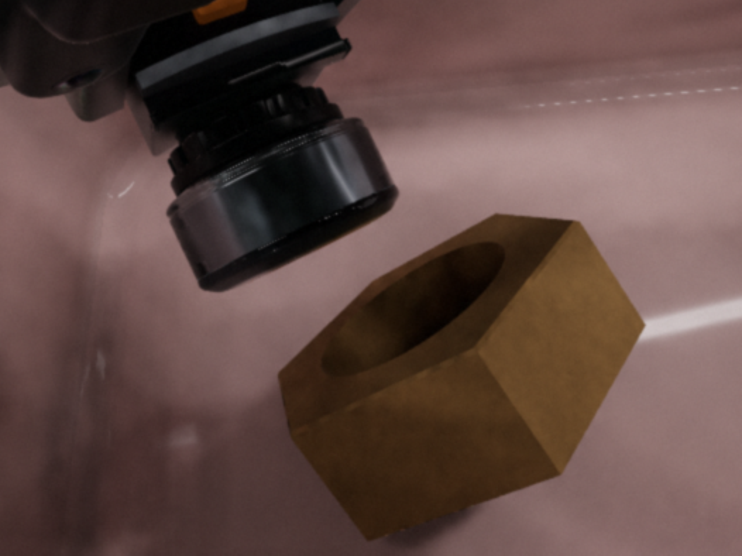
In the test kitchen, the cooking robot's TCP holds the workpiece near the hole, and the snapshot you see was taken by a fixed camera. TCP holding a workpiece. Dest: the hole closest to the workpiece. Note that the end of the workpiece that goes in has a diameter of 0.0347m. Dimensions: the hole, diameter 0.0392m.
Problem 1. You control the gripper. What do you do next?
Swing the workpiece's rear end 9° left and 8° towards the camera, pivoting on its leading end. Shift the workpiece 9.2 mm right and 11.7 mm away from the camera. Then push it straight in.
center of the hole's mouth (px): x=409, y=305
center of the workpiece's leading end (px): x=307, y=253
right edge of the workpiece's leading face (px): x=400, y=208
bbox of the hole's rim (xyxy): [321, 242, 505, 376]
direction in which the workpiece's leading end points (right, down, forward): [0.44, 0.90, -0.02]
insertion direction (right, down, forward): [0.56, 0.82, 0.12]
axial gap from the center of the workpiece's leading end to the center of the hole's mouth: 20.1 mm
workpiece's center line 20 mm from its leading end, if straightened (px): x=234, y=149
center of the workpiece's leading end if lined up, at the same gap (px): x=347, y=214
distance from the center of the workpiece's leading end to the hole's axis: 14.9 mm
